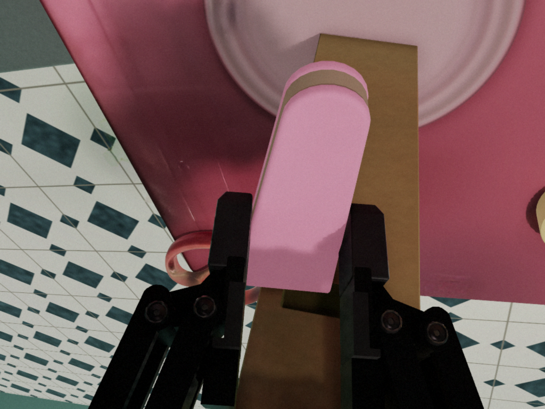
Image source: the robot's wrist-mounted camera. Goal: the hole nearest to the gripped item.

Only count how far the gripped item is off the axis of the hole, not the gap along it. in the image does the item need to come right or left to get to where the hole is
right

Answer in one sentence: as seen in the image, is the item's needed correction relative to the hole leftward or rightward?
Its needed correction is rightward.

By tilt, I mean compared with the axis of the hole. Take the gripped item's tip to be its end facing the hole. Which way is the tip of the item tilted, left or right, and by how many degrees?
Left, 5 degrees

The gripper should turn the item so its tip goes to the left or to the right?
So the tip goes to the right.

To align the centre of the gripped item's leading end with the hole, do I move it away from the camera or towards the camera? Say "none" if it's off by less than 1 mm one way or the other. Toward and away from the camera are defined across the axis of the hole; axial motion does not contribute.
Towards

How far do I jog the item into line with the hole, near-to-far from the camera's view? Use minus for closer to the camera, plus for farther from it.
-2.1 mm

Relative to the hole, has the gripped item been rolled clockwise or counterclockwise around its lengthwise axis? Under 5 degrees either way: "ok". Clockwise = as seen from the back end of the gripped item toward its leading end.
Counterclockwise

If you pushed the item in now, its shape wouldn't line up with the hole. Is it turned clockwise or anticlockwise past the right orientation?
It's turned anticlockwise past it.

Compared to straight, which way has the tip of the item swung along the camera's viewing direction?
Away from the camera

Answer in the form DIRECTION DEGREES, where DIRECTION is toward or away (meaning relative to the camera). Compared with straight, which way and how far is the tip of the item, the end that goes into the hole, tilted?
away 3

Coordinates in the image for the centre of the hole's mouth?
[332, 299]

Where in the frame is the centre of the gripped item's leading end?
[283, 276]

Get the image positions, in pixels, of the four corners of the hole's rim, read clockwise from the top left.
[286, 274], [383, 292], [382, 326], [279, 307]

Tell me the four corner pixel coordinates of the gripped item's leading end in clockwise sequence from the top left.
[237, 258], [329, 267], [329, 294], [234, 285]

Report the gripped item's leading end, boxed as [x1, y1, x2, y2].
[234, 258, 329, 294]

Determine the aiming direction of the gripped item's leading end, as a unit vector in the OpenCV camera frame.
[-0.11, 0.57, 0.81]

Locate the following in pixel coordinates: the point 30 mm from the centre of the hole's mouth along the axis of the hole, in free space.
[346, 247]

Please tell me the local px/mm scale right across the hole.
3.1

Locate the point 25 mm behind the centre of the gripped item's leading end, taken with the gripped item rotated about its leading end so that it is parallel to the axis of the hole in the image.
[287, 230]

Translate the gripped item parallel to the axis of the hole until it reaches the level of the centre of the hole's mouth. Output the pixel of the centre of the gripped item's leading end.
[282, 284]

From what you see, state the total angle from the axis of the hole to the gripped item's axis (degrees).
6
